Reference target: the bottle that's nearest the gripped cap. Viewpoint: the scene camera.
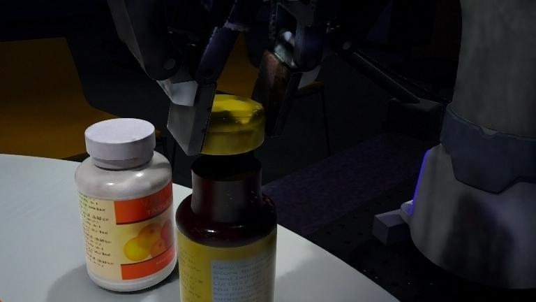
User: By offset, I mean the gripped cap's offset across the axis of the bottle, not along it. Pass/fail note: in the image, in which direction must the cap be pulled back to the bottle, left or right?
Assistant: Right
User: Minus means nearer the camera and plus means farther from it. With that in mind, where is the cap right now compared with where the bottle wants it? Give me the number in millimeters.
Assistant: +9 mm
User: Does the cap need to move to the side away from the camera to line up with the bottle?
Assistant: No
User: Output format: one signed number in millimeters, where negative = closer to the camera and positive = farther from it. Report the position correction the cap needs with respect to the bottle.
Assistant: -9
